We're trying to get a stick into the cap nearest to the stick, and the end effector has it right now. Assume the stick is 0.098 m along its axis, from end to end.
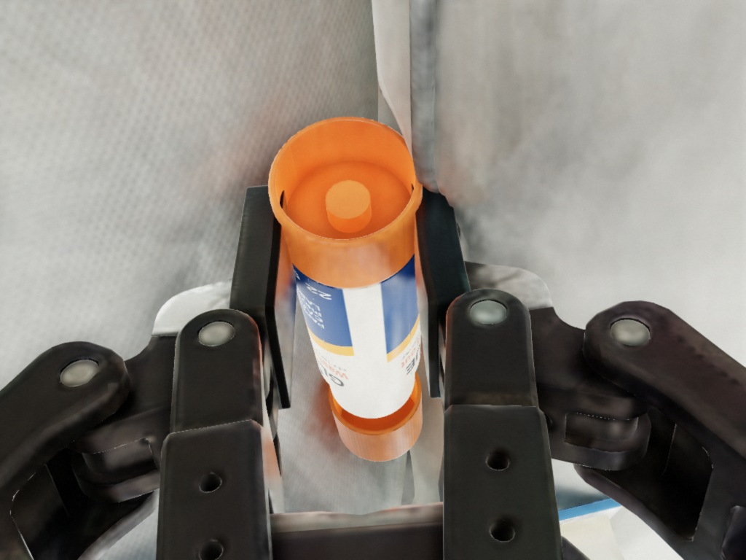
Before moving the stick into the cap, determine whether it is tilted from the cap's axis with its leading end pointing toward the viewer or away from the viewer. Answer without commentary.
away

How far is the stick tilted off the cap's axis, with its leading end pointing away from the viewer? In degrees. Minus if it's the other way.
4

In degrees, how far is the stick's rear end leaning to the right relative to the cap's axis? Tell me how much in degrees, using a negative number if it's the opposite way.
1

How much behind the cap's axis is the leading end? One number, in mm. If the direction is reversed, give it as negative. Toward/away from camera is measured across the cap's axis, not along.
-1.6

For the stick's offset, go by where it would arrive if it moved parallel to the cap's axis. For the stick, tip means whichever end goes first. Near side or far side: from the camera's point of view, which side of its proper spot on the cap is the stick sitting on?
Near side
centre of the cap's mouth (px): [374, 390]
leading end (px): [371, 377]
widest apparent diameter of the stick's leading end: 86 px
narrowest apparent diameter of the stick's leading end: 80 px
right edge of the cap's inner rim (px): [416, 383]
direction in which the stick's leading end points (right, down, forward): [0.05, 0.45, 0.89]
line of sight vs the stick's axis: 20°
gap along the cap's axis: 12.7 mm
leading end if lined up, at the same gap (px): [371, 371]
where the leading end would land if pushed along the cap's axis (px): [375, 395]
